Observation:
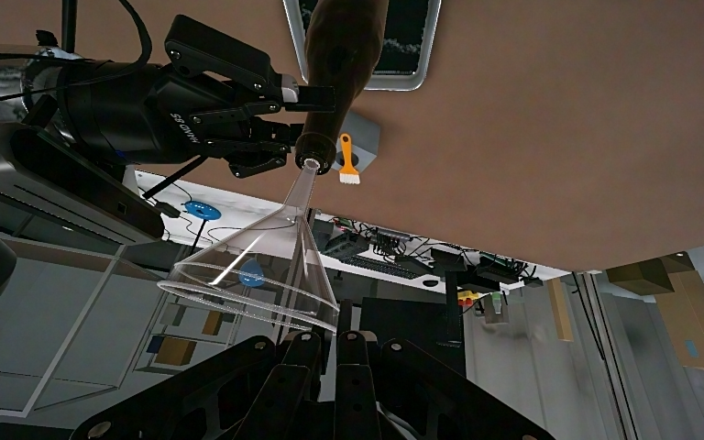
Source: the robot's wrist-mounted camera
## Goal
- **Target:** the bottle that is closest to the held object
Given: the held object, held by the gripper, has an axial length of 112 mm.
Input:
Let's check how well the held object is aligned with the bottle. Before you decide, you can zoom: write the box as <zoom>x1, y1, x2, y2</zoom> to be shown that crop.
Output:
<zoom>260, 130, 360, 230</zoom>
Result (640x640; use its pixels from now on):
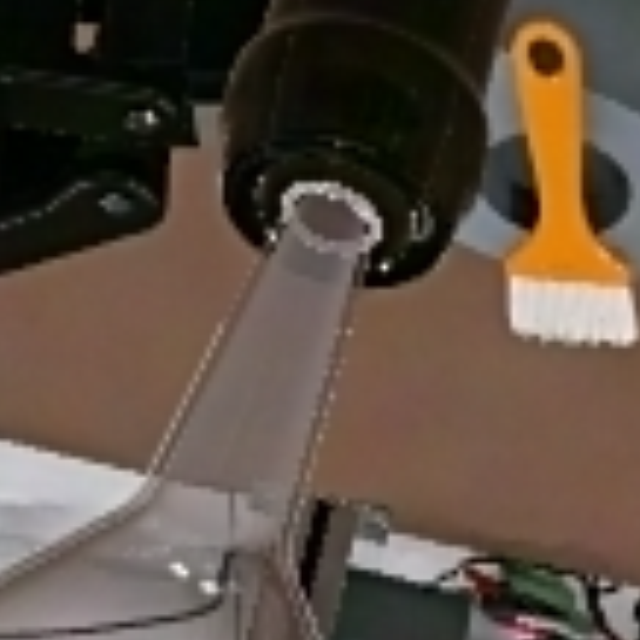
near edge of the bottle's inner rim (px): (348,167)
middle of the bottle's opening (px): (334,218)

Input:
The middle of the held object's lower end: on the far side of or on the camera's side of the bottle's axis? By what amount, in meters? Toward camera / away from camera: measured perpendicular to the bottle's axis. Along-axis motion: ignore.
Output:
camera's side, 0.0030 m
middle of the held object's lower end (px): (333,213)

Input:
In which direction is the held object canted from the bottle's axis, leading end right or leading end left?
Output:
right

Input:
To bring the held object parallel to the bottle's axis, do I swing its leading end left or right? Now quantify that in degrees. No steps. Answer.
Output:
left, 5°
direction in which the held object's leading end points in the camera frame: [0.22, -0.86, 0.46]
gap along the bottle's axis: 0.0017 m

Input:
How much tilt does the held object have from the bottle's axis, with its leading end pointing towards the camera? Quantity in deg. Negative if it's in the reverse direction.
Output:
0
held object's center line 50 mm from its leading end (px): (193,572)
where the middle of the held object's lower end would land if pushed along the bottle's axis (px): (336,202)
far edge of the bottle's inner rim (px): (322,264)
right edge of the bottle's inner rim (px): (415,242)
